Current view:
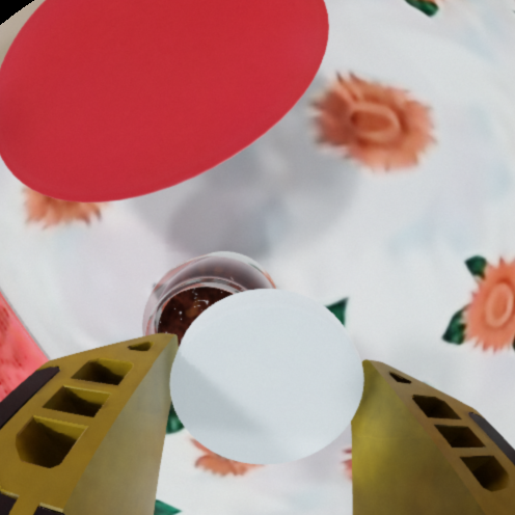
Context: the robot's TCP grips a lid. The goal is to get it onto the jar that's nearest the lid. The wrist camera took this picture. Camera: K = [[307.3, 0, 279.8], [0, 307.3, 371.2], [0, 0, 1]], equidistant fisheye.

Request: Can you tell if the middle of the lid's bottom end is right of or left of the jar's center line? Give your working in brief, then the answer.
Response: Leading end at (266, 377), jar at (205, 347)
Gap along the axis ≈ 25.3 mm
Pushed straight on, it lands at (264, 347)
Its miss has a component of 58.1 px right
Scale that way ≈ 2.59 px/mm
Offset = 58.1 / 2.59 = 22.4 mm
So: right
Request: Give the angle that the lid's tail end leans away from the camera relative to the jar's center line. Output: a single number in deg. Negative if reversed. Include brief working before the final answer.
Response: If it were straight, the lid would be seen about 27° from end-on
It's seen about 32° from end-on
Its tail end leans 32 - 27 = 5° away from the camera, so its leading end points towards the camera
So: 5
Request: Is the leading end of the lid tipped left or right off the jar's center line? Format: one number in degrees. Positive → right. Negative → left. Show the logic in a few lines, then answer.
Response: Leading end at (266, 377)
10 mm back along its center line: (267, 396)
If it were straight, that would be at (267, 393)
The difference has a component of 1.0 px right
At about 3.51 px/mm, that's 1.0 / 3.51 = 0.3 mm
Its tail end leans asin(0.3 / 10) = 2° that way, so its leading end points left
So: -2
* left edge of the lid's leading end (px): (176, 363)
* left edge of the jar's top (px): (143, 336)
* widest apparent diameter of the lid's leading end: 179 px
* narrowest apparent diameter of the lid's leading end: 153 px
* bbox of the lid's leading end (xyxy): [176, 289, 355, 443]
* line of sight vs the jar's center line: 23 degrees
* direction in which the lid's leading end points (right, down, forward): [-0.08, -0.52, 0.85]
